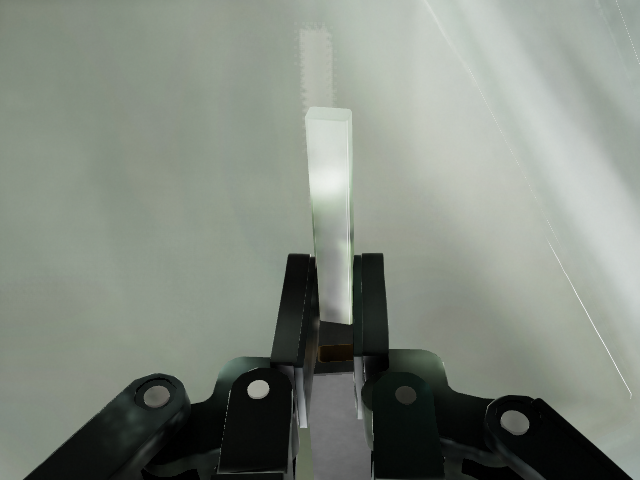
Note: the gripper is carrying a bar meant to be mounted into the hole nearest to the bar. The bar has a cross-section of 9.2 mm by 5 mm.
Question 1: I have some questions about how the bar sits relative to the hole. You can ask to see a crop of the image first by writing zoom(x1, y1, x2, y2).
zoom(210, 180, 410, 380)
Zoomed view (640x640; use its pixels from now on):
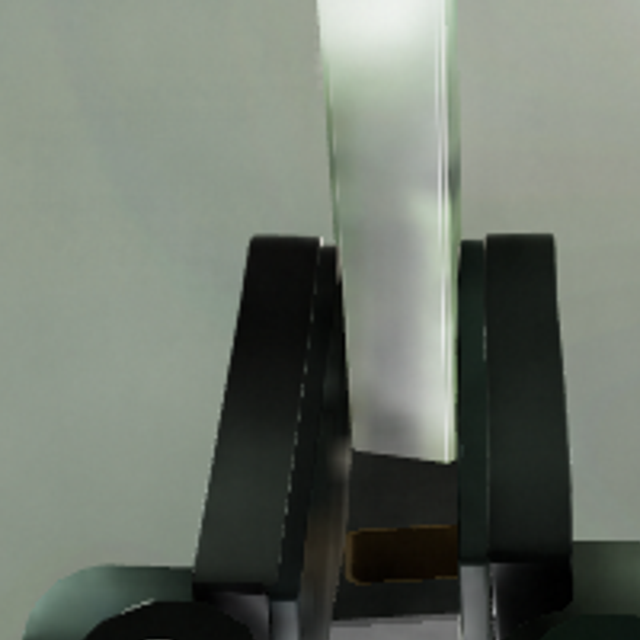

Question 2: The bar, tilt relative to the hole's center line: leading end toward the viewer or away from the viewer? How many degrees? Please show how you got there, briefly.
Leading end at [407, 437]
30 mm back along its center line: [394, 153]
If it were straight, that would be at [391, 114]
The difference has a component of 33.2 px toward the viewer
At about 6.21 px/mm, that's 33.2 / 6.21 = 5.3 mm
Its tail end leans asin(5.3 / 30) = 10° that way, so its leading end points away from the viewer
Answer: 10° away

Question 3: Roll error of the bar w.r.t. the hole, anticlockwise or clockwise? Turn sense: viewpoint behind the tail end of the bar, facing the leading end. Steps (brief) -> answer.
Across its leading end, its midline runs from [352, 430] to [462, 445]
Matched to the hole, that would run from [351, 441] to [462, 434]
So it's rolled about 15° clockwise
Answer: Clockwise

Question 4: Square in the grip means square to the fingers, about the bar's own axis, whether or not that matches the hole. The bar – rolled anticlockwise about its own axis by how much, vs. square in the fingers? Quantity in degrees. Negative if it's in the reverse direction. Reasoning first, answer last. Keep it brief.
Across its leading end, its midline runs from [352, 430] to [462, 445]
Square in the fingers, that would run from [351, 438] to [463, 437]
So it's rolled about 11° clockwise
Answer: -11

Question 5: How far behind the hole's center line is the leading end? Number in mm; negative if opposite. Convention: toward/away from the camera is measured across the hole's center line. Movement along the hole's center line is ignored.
2.3

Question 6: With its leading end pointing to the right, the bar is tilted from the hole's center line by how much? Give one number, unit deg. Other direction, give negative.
0
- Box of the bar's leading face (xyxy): [346, 409, 467, 467]
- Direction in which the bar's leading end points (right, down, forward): [0.05, 0.77, 0.63]
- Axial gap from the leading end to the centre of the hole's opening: 10.3 mm
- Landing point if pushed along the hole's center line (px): [411, 536]
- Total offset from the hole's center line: 2.3 mm
